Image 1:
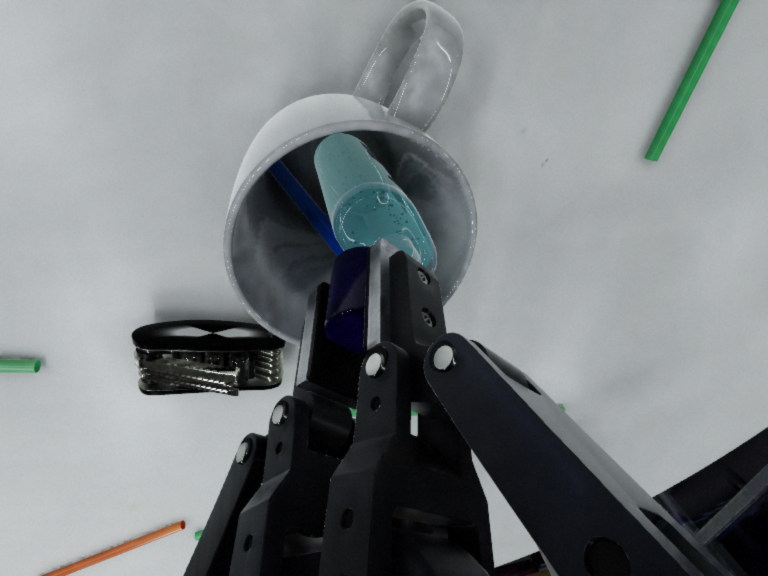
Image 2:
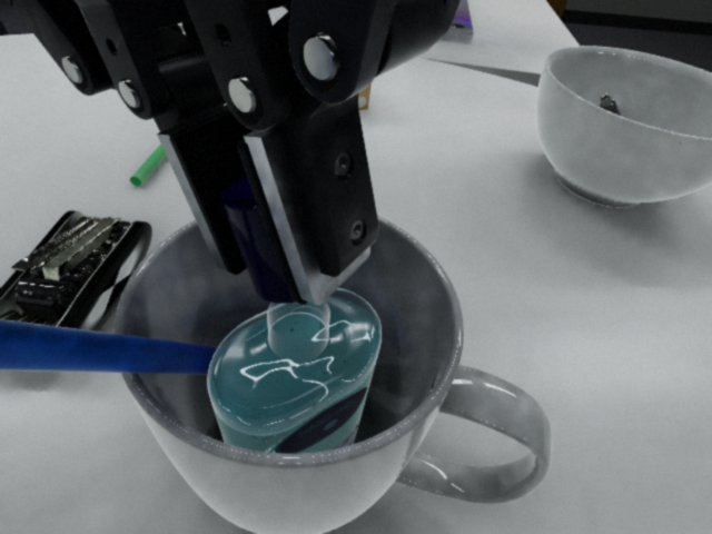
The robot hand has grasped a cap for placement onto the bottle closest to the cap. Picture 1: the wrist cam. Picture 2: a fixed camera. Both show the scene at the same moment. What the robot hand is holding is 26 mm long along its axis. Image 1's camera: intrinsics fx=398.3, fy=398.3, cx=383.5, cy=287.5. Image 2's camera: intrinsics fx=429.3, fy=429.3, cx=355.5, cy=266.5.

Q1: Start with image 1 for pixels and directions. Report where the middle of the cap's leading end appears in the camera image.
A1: [365, 270]

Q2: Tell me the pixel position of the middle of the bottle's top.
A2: [392, 253]

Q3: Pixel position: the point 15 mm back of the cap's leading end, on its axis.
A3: [363, 303]

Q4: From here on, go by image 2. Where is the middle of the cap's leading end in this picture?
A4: [297, 276]

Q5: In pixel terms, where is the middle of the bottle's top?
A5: [297, 335]

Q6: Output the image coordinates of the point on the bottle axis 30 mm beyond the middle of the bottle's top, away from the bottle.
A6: [297, 251]

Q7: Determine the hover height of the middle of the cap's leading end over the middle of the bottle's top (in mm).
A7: 9.5

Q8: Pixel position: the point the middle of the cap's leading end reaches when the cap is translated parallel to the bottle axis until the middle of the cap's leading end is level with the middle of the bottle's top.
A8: [297, 299]

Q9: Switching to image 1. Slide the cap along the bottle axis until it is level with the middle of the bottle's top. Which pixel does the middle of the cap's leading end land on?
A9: [360, 256]

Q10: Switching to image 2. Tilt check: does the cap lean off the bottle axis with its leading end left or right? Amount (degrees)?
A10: 14° right

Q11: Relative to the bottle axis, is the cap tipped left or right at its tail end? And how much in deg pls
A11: 14° left

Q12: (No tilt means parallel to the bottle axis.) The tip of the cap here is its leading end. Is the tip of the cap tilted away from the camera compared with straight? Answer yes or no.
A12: no

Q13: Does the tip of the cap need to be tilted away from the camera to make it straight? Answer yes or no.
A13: yes

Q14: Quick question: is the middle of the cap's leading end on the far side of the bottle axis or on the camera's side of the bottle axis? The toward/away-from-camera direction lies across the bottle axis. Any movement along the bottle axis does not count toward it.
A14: Far side

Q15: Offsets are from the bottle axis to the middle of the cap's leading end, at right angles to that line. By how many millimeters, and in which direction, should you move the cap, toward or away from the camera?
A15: 12.0 mm toward the camera

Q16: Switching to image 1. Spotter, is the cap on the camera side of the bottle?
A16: Yes

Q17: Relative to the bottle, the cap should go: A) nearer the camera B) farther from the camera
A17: B

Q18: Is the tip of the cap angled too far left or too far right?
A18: Too far right

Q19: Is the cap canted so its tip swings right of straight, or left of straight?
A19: Right
